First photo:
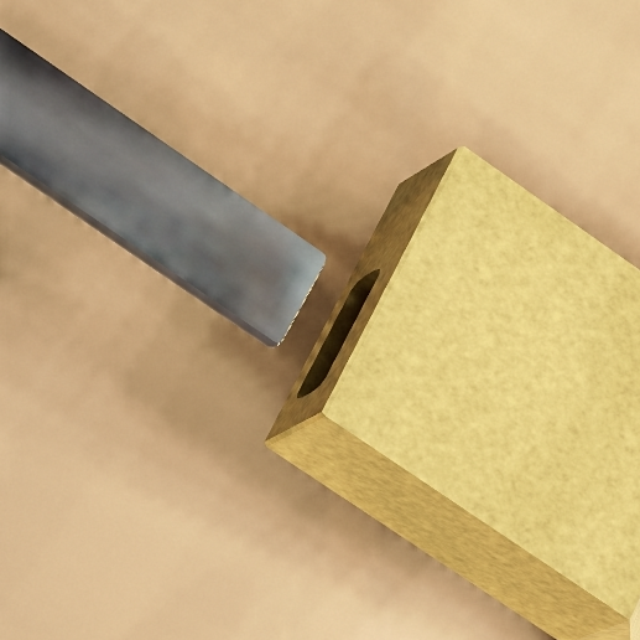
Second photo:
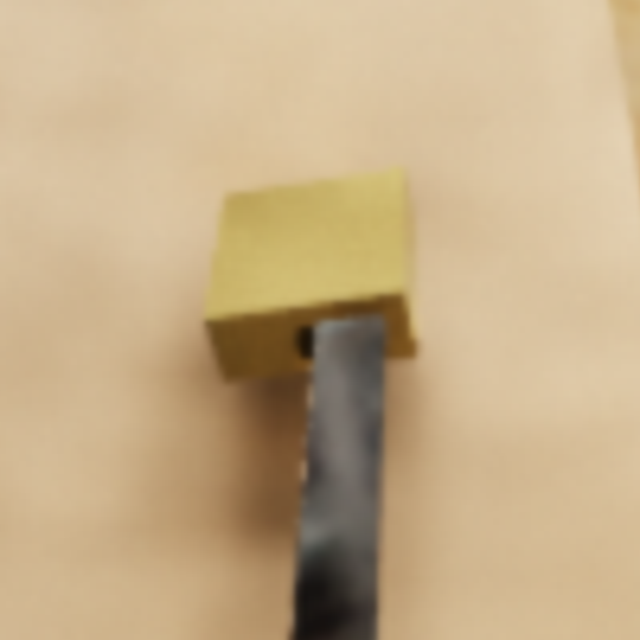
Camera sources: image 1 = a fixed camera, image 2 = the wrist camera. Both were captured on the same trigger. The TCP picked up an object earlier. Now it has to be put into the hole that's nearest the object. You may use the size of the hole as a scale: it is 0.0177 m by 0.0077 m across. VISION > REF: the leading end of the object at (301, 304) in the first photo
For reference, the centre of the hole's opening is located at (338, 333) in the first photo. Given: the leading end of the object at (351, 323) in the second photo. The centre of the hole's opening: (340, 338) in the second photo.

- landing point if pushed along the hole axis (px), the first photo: (358, 342)
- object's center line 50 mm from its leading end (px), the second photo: (341, 509)
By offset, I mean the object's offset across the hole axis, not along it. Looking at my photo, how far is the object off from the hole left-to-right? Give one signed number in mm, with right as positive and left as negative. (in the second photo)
+1.8 mm
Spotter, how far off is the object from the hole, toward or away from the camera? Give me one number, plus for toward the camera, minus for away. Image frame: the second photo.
+9.8 mm
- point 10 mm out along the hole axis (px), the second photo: (339, 371)
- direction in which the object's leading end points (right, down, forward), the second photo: [0.08, -0.71, 0.70]
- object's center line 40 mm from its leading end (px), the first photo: (10, 104)
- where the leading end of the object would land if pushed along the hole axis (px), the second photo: (352, 297)
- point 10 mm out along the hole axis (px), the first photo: (269, 286)
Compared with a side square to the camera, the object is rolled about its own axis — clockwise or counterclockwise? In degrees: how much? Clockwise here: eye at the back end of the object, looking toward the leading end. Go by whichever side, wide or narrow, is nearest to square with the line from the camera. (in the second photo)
Can't tell exactly from this view: probably between 4° clockwise and 24° counterclockwise. I'd look again from closer, or from another side.
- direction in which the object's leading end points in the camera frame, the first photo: [0.78, 0.55, 0.31]
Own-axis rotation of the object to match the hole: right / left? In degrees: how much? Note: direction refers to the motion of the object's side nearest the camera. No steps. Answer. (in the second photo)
left, 3°
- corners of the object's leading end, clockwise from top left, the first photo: (321, 260), (332, 255), (281, 348), (270, 353)
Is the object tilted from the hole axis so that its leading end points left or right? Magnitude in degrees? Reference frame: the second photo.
0°
